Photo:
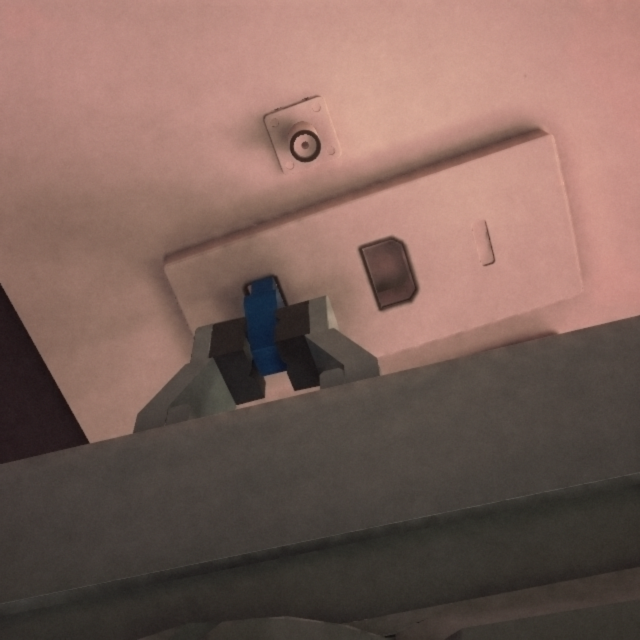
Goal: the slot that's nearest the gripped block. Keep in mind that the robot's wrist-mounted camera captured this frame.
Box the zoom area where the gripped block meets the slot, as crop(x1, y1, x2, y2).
crop(180, 220, 350, 390)
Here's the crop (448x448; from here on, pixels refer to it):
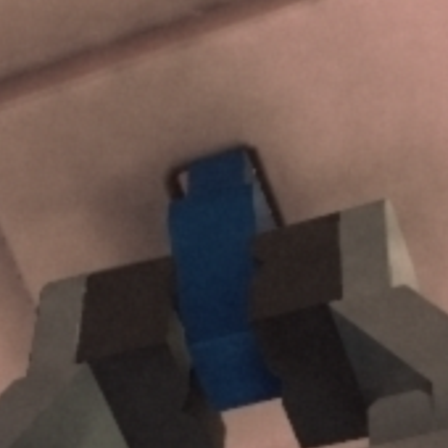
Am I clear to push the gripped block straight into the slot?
Not yet. Tilt the gripped block's tail end 13 degrees to the near side, pivoting on its leading end. Move the gripped block 4.1 mm to the far side. Then slide it straight in.
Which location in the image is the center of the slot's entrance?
[242, 241]
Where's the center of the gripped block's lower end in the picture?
[243, 217]
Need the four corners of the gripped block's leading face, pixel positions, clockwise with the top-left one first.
[188, 163], [243, 147], [295, 270], [242, 284]
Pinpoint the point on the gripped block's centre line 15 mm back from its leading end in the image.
[242, 302]
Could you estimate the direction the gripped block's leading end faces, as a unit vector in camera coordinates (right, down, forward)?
[-0.04, -0.61, 0.79]
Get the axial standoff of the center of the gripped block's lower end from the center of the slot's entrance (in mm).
2.7
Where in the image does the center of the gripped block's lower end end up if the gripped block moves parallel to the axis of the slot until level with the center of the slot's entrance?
[243, 208]
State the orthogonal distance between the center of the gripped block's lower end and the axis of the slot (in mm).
4.1
